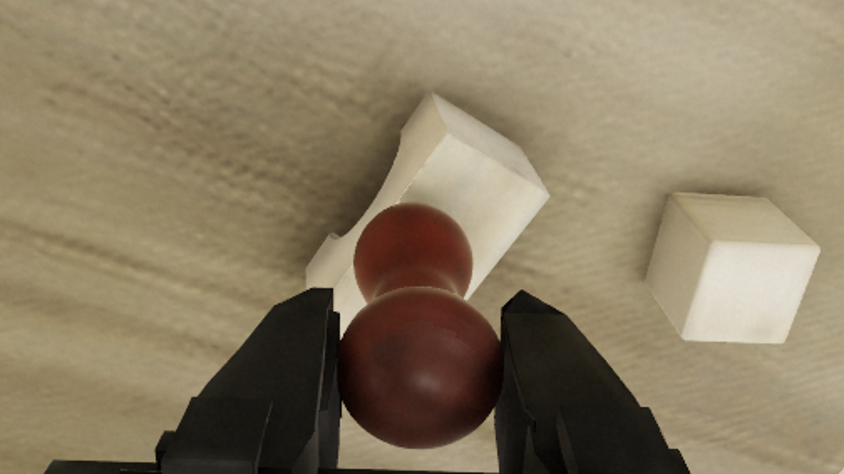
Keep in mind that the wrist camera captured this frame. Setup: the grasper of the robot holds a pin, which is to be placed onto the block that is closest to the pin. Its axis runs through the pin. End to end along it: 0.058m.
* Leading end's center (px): (412, 249)
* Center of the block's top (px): (424, 266)
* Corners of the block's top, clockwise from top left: (447, 132), (552, 196), (404, 380), (303, 331)
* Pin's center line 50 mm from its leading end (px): (420, 377)
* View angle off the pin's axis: 25°
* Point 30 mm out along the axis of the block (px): (442, 342)
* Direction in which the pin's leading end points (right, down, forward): [0.00, -0.37, 0.93]
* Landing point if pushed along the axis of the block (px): (408, 233)
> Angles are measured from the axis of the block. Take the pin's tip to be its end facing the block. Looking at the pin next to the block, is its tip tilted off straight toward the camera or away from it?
Its tip is tilted off away from the camera.
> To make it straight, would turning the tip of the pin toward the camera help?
Yes
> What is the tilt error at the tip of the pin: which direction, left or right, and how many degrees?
Right, 4°
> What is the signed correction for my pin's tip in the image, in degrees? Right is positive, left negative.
-4°
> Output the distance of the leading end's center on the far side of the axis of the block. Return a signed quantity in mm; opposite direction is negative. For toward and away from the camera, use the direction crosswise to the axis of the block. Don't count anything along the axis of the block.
-9.5
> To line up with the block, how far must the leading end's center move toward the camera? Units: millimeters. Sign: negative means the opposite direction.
-9.5
